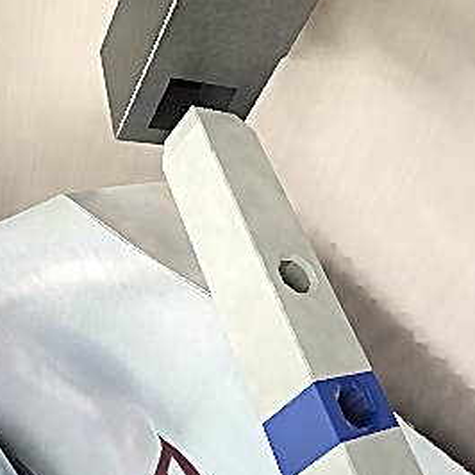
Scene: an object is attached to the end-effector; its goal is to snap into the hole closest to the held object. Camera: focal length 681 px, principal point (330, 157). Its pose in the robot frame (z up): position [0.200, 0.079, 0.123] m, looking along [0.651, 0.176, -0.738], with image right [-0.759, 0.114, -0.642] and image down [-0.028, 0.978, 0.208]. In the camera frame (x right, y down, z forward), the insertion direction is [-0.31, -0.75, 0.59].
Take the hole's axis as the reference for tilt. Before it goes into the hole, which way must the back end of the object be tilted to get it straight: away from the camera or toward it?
The back end must be tilted 4° toward the camera.
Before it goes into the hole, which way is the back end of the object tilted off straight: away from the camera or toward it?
The back end is tilted 4° away from the camera.
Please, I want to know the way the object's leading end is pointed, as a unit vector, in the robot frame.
[0.67, -0.70, -0.26]
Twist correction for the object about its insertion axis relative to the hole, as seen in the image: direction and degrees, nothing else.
counterclockwise 11°
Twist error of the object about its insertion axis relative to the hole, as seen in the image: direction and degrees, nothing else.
clockwise 11°
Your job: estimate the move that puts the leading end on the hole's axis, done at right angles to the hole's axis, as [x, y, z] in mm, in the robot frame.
[1.1, 1.5, -0.7]
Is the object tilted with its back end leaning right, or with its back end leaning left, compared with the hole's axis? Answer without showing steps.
Right
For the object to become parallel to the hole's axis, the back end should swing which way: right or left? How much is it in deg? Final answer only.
Left, 7°
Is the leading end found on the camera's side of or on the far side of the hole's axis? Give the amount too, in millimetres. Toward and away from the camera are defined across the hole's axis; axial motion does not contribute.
Camera's side, 1.9 mm
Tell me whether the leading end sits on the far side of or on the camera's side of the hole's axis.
Camera's side
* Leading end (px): (199, 127)
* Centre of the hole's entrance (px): (192, 108)
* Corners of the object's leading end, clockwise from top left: (190, 102), (238, 112), (207, 149), (160, 142)
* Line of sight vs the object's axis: 53°
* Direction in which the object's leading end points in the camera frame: [-0.42, -0.76, 0.50]
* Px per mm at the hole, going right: 5.6
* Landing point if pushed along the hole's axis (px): (192, 100)
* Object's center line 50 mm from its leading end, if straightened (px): (275, 405)
